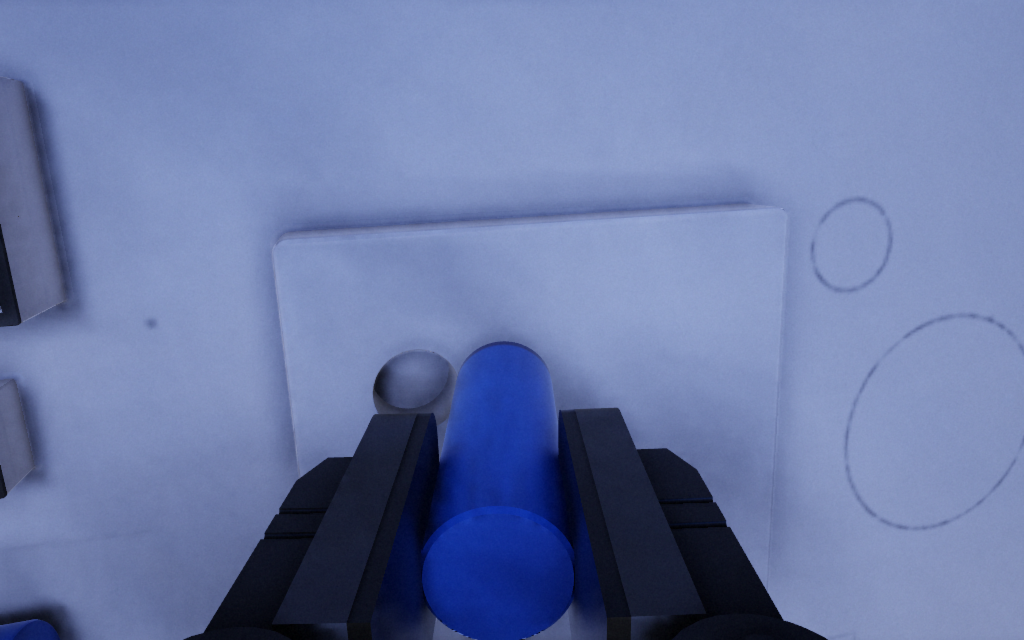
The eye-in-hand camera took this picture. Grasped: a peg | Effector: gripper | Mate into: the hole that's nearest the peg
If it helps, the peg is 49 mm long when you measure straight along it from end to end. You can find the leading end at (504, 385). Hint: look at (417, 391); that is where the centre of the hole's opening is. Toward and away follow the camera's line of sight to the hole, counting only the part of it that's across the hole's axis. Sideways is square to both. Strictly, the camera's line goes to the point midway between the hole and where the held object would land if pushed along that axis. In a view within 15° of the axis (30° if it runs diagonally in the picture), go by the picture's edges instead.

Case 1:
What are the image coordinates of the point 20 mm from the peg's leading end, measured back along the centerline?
(502, 440)
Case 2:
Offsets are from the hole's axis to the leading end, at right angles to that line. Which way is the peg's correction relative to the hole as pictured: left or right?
Left
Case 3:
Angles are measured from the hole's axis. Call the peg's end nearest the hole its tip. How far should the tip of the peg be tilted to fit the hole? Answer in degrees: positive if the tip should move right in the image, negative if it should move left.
-14°
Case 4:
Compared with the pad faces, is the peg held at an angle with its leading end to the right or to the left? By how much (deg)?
0°
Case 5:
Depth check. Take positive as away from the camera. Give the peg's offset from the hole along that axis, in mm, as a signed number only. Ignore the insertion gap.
-1.2
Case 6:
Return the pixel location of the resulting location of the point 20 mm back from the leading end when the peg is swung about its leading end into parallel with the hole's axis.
(537, 429)
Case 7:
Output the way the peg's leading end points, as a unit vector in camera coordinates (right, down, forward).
[0.00, -0.29, 0.96]
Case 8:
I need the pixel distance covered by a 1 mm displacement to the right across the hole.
5.2
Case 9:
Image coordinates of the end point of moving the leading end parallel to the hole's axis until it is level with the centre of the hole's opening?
(478, 352)
